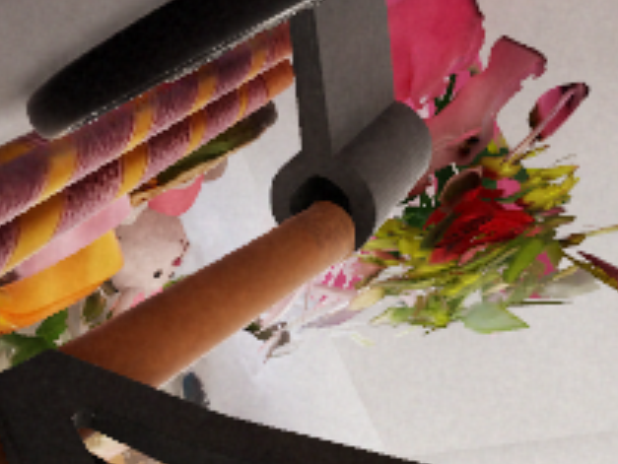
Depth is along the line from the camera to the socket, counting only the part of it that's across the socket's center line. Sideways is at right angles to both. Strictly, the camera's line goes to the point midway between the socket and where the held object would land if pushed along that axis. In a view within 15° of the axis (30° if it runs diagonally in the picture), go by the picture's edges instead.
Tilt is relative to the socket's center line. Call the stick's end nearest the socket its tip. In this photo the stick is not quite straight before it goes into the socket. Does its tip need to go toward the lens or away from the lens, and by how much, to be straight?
Toward the lens, 3.7°
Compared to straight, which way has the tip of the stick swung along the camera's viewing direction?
Away from the camera
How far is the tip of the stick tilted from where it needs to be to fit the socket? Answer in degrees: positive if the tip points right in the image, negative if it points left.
+8.1°
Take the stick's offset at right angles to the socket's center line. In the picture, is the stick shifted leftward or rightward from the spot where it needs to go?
It's shifted rightward.
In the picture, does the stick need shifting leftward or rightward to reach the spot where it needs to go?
It needs shifting leftward.
